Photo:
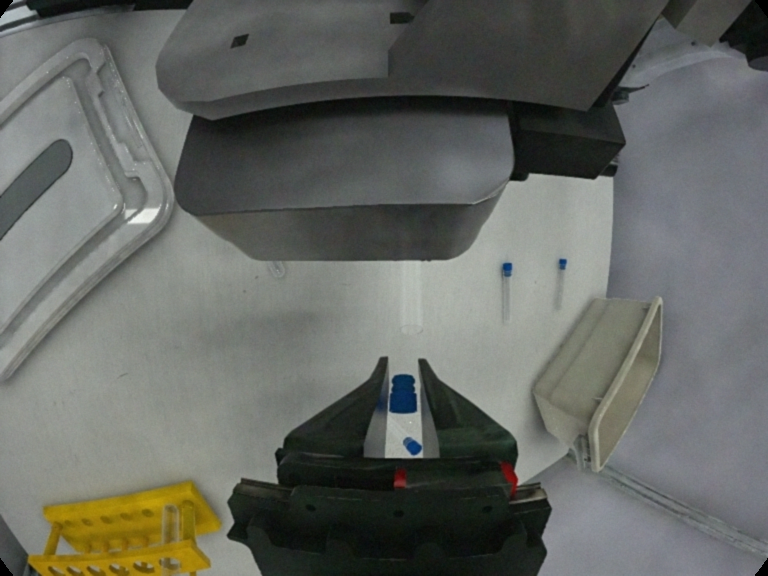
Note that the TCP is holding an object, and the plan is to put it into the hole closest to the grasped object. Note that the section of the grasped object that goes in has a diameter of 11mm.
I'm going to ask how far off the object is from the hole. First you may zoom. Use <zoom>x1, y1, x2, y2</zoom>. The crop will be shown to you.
<zoom>290, 270, 450, 430</zoom>
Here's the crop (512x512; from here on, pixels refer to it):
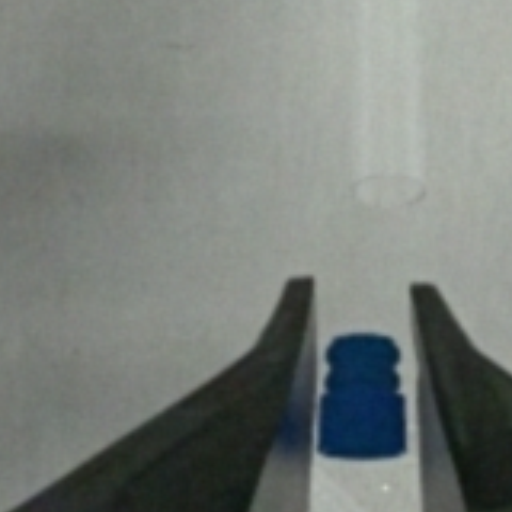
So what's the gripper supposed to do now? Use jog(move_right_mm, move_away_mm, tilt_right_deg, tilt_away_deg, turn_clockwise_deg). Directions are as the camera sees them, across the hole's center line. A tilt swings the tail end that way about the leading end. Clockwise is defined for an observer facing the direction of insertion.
jog(3.8, 4.6, 0, -2, 0)
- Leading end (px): (362, 341)
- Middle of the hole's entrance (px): (388, 192)
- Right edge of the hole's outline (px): (424, 192)
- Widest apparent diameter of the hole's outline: 70 px
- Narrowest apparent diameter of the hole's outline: 30 px
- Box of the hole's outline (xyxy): [353, 176, 424, 206]
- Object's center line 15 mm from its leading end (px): (361, 441)
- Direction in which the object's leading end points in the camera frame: [0.03, -0.86, 0.51]
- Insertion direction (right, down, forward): [0.04, -0.84, 0.53]
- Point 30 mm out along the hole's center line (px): (388, 373)
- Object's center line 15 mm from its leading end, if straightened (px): (361, 441)
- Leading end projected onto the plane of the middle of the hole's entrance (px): (364, 179)
